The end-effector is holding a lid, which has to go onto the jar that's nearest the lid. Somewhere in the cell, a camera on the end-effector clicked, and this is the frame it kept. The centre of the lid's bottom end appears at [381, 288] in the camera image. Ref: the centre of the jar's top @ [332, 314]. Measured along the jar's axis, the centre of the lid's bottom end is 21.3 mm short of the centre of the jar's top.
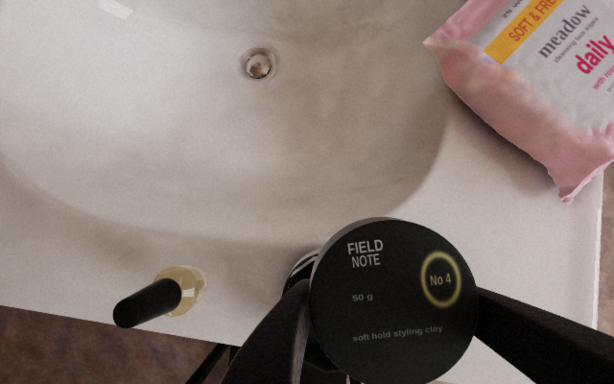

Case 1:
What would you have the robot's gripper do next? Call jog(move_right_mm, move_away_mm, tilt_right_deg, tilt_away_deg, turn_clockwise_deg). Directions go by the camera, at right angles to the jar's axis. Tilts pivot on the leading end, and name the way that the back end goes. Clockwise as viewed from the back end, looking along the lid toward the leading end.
jog(-30.0, 12.8, -1, -4, 0)
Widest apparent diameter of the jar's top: 115 px
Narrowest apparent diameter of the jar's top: 109 px
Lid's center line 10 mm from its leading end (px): [387, 296]
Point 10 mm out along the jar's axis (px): [333, 322]
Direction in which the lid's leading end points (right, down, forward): [0.03, 0.01, 1.00]
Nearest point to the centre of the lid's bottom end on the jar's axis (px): [333, 331]
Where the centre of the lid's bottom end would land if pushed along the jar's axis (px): [373, 277]
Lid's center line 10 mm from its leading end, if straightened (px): [386, 294]
